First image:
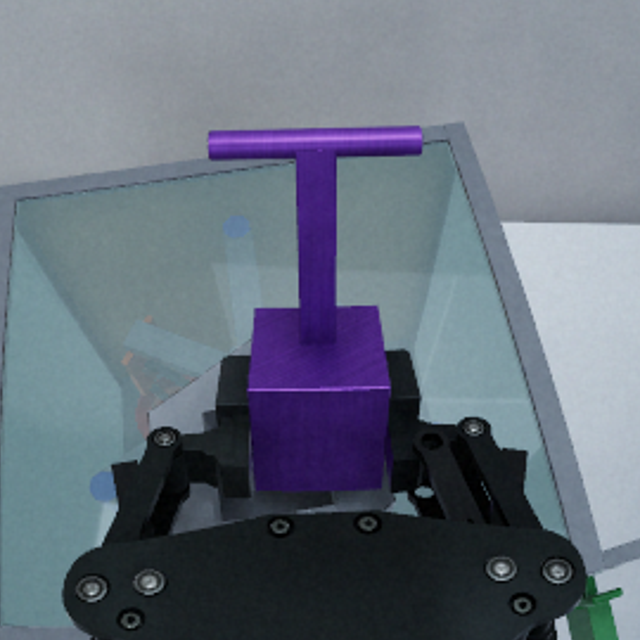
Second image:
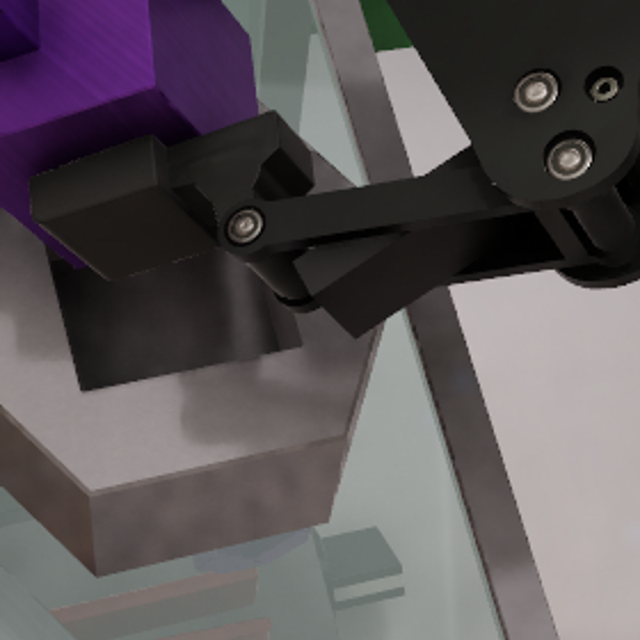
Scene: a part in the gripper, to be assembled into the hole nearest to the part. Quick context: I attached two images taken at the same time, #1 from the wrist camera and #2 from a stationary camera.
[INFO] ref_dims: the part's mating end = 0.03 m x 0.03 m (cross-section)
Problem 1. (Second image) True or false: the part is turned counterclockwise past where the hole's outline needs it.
False
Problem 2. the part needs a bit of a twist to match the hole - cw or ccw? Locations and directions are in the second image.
ccw
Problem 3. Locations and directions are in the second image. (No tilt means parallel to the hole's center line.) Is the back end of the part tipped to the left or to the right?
left
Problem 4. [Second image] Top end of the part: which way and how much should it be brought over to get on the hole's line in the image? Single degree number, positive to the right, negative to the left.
27°
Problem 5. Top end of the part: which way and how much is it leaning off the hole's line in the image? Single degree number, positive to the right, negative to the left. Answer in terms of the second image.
-27°
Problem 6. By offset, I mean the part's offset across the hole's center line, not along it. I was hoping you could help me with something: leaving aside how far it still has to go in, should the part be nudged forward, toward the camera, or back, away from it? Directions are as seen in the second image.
forward
